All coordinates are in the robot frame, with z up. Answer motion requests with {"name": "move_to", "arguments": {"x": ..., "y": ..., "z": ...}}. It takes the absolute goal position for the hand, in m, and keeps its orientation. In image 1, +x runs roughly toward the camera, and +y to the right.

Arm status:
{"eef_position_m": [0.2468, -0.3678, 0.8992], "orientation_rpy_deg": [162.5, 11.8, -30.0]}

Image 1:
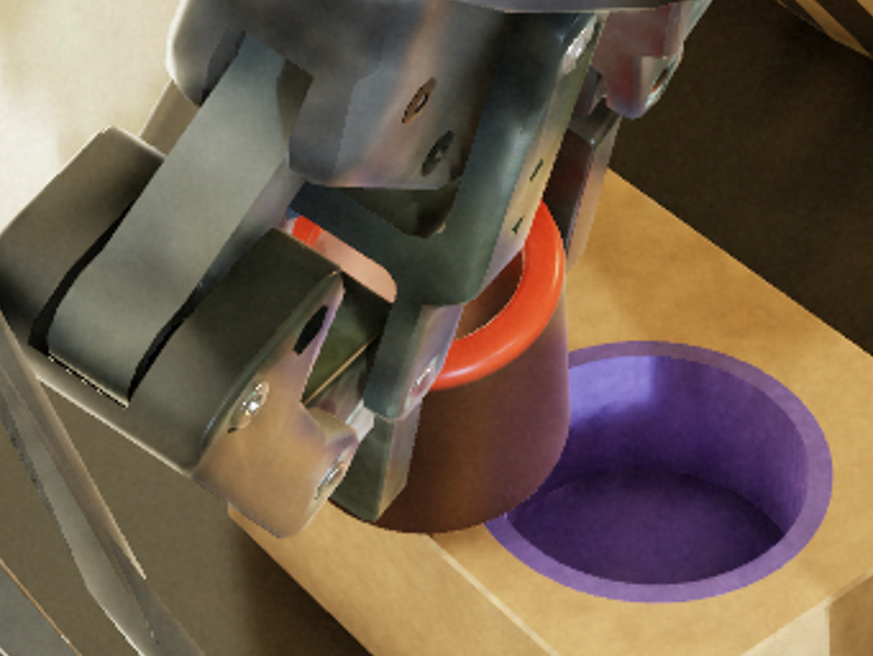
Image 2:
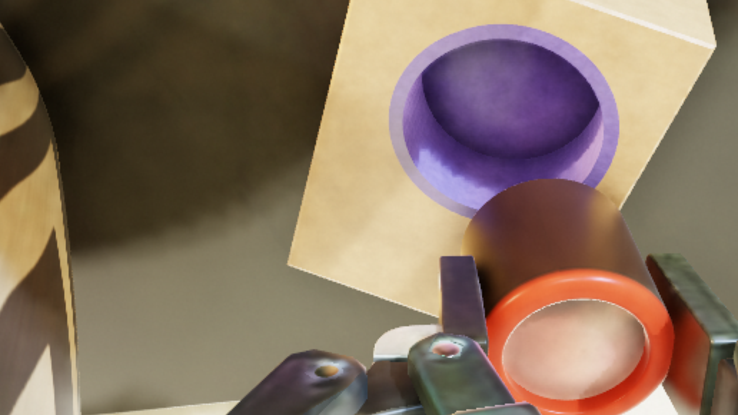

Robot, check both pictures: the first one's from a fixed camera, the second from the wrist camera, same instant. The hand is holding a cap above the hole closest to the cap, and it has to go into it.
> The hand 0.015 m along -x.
{"name": "move_to", "arguments": {"x": 0.2318, "y": -0.3678, "z": 0.8992}}
